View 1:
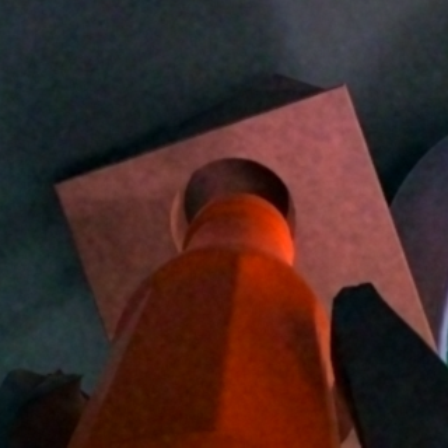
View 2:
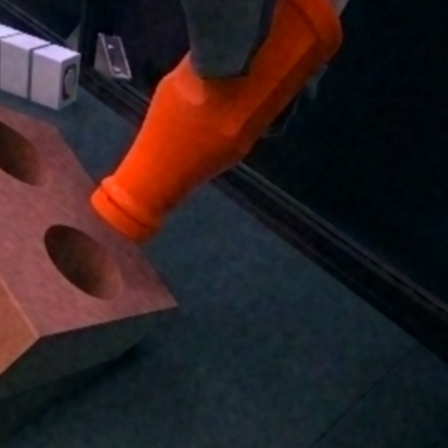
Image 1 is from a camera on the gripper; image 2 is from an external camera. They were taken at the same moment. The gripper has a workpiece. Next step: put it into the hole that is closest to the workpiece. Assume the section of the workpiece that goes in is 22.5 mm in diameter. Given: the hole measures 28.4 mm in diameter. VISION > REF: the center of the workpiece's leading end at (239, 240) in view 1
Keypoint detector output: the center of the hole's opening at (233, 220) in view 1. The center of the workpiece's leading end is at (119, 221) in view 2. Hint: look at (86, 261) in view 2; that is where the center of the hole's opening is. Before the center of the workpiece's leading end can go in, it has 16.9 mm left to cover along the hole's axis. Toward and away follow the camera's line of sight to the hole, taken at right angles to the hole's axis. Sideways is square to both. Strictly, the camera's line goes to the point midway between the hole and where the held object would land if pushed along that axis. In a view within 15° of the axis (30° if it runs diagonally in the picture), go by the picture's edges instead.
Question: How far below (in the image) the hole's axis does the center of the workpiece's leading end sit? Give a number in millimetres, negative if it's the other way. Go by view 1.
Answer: 0.8

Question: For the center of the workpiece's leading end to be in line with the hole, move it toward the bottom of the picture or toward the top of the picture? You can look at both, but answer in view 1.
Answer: Up

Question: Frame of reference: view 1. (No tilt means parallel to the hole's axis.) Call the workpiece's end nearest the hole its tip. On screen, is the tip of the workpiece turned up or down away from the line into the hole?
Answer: up

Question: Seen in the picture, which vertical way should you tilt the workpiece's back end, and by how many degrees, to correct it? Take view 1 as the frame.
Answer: Up, 10°

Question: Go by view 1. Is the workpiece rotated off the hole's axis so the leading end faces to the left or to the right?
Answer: Right

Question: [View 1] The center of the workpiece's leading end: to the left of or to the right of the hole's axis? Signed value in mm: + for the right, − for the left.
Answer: 1.8

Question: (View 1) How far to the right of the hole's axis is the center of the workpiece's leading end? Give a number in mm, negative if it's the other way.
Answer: 1.8
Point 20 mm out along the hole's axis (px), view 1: (229, 239)
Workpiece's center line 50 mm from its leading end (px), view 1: (213, 421)
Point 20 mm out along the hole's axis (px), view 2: (131, 218)
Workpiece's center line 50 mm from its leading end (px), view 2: (237, 80)
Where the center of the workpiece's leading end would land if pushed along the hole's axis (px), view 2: (80, 258)
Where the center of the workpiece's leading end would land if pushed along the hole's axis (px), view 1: (241, 223)

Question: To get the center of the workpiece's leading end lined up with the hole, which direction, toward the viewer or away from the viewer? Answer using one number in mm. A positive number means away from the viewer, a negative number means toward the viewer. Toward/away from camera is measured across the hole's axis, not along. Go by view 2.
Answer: 0.7
